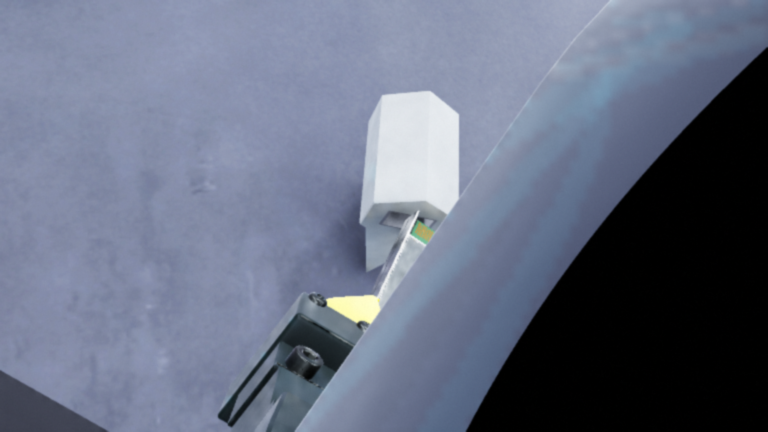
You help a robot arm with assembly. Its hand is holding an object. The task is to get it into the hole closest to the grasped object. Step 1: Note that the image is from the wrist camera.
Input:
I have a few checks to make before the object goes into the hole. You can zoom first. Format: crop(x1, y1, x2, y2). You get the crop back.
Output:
crop(340, 160, 500, 320)
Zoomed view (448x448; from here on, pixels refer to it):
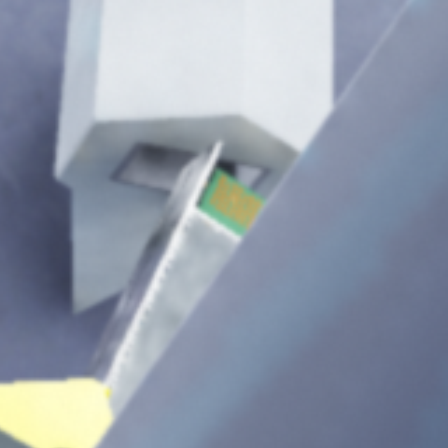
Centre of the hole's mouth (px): [190, 174]
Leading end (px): [251, 181]
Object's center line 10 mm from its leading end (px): [220, 250]
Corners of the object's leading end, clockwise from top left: [184, 162], [219, 133], [319, 200], [281, 227]
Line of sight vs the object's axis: 56°
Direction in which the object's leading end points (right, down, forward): [0.38, -0.75, 0.55]
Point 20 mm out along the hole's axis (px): [182, 335]
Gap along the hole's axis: 3 mm
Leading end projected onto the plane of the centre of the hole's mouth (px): [252, 155]
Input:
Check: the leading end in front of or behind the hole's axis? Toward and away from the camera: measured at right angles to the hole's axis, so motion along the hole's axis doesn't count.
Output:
In front
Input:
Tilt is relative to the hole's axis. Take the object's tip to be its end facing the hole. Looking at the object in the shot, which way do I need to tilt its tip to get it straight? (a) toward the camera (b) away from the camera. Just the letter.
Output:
a
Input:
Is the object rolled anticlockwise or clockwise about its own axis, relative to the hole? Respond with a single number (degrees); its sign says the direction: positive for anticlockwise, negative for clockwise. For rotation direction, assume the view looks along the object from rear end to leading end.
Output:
-7
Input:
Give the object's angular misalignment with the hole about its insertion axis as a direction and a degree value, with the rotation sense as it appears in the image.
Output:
clockwise 7 deg
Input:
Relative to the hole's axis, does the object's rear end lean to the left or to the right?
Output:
Left
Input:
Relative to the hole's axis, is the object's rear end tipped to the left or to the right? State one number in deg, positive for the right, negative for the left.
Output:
-18
